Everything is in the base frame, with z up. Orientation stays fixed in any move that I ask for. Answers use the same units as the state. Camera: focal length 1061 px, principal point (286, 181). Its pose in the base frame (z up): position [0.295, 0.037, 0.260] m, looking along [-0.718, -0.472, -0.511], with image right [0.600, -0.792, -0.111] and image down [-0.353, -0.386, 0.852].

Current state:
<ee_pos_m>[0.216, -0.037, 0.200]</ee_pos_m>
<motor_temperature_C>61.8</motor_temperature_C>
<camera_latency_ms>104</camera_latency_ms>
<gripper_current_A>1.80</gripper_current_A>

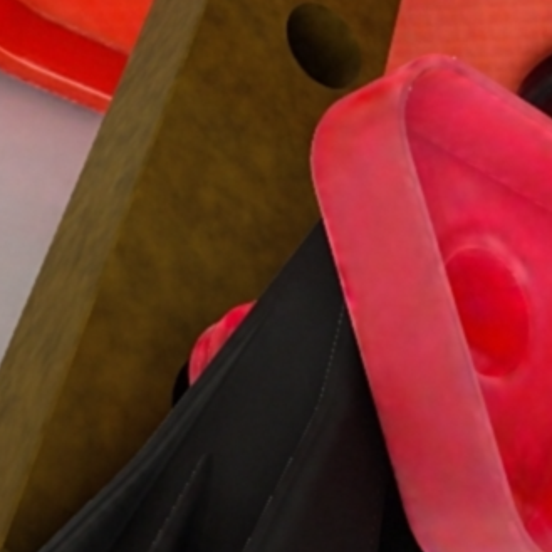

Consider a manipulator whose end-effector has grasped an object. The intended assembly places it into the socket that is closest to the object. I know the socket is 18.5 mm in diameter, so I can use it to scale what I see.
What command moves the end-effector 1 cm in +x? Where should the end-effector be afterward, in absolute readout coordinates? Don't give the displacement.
[0.226, -0.037, 0.200]

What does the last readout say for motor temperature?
61.8 C

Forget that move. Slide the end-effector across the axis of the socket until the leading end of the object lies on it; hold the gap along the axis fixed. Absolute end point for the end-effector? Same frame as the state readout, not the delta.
[0.216, -0.047, 0.197]
